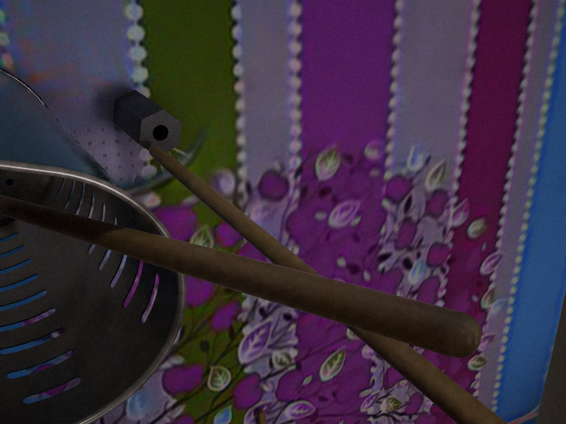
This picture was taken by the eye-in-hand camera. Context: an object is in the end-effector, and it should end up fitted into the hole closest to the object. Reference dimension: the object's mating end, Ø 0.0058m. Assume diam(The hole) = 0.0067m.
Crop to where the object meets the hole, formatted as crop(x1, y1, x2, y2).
crop(100, 90, 200, 190)
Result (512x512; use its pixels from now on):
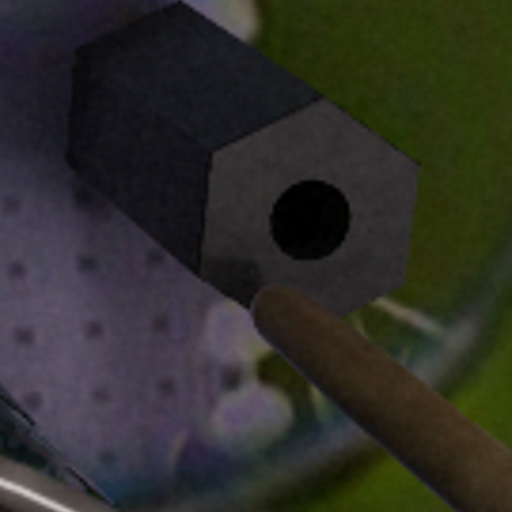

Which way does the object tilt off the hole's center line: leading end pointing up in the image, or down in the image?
up

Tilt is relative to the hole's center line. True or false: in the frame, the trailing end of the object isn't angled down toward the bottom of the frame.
False

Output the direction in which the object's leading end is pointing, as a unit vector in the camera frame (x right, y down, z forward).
[-0.58, -0.43, 0.70]

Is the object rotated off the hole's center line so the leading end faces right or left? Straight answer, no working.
left

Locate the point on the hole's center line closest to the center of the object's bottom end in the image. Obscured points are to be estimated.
[329, 234]

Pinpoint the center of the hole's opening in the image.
[310, 220]

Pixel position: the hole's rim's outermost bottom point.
[313, 260]

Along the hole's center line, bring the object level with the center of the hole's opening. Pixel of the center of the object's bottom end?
[251, 288]

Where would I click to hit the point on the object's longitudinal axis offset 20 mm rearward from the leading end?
[386, 400]

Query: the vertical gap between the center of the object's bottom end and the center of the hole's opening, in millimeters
4

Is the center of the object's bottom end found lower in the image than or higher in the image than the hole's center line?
lower

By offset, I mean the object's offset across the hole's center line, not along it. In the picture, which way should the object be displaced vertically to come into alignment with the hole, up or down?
Up

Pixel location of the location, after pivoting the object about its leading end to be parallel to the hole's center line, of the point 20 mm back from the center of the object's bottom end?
[358, 378]

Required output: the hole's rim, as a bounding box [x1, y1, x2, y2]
[269, 179, 350, 261]

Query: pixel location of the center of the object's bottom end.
[269, 303]

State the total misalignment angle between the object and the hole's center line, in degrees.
9
